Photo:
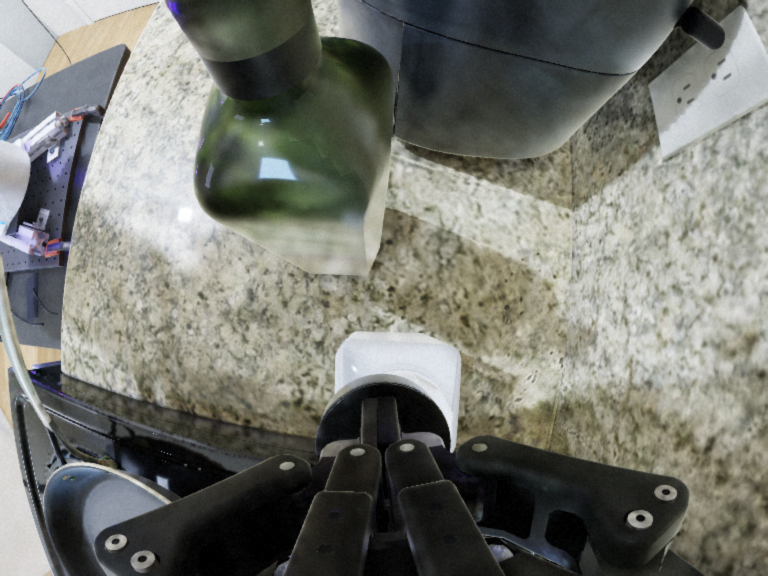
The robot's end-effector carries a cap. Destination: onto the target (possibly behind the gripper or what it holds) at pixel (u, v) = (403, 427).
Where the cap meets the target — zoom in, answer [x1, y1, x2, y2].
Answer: [270, 290, 510, 530]
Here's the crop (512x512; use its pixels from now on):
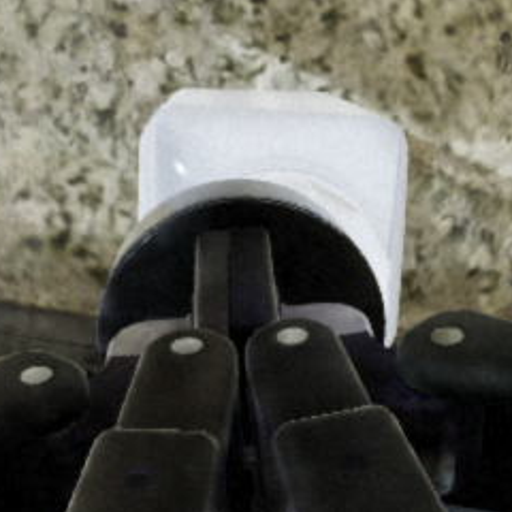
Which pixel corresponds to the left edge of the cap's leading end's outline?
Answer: (110, 323)
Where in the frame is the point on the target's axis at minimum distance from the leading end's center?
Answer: (289, 308)
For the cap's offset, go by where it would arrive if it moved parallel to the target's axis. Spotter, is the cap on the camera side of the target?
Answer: Yes
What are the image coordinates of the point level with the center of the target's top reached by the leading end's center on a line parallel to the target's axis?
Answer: (236, 288)
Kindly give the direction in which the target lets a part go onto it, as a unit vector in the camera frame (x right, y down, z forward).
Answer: [-0.04, 0.06, 1.00]
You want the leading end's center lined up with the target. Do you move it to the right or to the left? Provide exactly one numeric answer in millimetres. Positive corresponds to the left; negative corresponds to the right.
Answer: -10.7
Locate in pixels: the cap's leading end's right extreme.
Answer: (364, 276)
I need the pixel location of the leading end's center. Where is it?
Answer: (237, 302)
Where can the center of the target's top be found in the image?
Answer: (285, 293)
